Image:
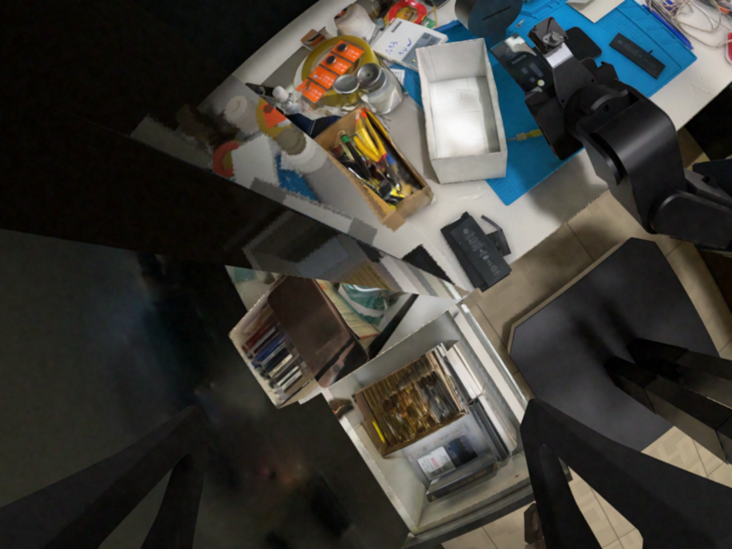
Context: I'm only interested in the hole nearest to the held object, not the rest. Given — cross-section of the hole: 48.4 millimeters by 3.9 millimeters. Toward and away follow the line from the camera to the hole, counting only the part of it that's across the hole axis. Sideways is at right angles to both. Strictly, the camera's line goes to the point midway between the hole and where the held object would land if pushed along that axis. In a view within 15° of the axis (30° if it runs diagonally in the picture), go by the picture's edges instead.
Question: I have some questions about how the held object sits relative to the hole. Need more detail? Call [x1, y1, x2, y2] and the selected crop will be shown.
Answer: [430, 0, 560, 130]
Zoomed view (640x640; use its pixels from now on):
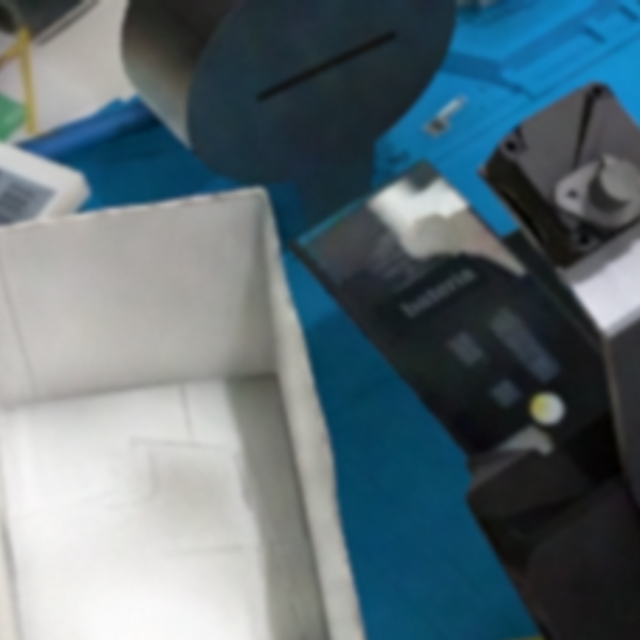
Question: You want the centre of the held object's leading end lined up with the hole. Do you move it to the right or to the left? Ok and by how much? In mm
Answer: 21.6 mm right
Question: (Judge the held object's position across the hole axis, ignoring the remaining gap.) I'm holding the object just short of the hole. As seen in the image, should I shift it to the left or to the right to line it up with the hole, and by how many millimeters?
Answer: To the right, 21.6 mm
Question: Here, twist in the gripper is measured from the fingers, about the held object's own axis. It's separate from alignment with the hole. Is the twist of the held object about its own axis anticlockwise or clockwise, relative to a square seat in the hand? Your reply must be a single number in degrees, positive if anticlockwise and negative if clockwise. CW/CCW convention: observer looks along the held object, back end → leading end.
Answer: -1
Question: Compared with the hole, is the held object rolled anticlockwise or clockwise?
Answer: Anticlockwise
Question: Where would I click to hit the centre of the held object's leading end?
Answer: x=355, y=200
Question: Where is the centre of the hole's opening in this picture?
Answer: x=326, y=65
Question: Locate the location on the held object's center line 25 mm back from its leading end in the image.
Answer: x=411, y=261
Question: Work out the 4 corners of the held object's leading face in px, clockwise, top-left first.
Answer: x=286, y=239, x=421, y=156, x=423, y=163, x=289, y=245
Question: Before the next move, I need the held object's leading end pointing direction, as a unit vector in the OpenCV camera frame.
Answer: [-0.43, -0.87, 0.22]
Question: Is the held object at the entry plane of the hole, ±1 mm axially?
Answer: No
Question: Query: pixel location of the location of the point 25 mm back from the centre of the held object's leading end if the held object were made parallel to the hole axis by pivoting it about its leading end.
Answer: x=410, y=261
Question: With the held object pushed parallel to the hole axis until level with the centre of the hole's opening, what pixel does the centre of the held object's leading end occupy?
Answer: x=259, y=99
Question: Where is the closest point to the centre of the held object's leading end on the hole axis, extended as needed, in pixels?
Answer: x=425, y=165
